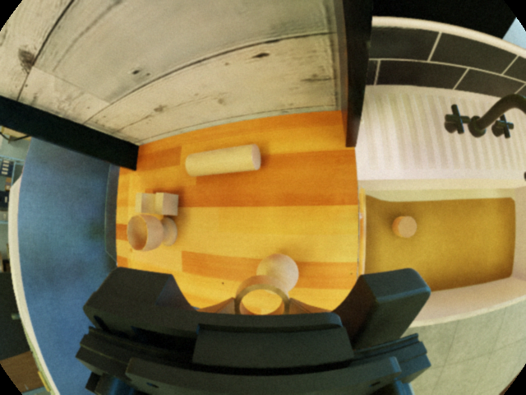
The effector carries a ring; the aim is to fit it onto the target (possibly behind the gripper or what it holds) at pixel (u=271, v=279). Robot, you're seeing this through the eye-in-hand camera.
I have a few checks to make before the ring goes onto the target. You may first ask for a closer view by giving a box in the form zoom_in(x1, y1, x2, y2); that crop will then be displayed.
zoom_in(220, 240, 320, 340)
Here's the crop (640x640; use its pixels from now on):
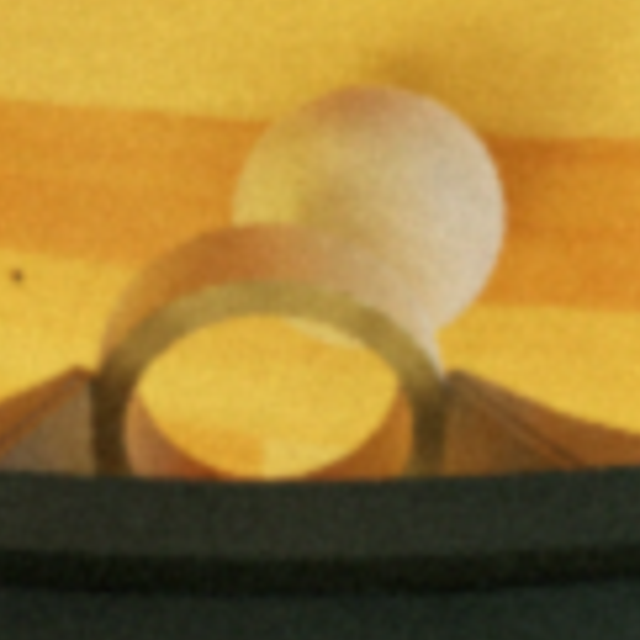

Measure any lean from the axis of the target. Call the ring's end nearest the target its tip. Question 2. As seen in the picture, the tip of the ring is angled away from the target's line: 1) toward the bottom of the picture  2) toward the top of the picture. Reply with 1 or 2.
2

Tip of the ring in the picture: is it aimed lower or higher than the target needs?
higher

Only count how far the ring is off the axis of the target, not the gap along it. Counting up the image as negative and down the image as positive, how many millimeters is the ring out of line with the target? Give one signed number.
+8.7 mm

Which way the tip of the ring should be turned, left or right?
It should be turned to the right.

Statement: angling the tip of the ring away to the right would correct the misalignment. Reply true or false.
true
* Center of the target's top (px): [329, 251]
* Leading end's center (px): [267, 371]
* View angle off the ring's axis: 30.1 degrees
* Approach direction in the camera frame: [0.33, 0.10, 0.94]
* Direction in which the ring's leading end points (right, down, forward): [-0.01, -0.06, 1.00]
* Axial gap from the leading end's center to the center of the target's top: 26.0 mm
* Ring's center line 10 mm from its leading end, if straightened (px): [239, 399]
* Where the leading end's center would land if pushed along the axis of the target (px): [330, 310]
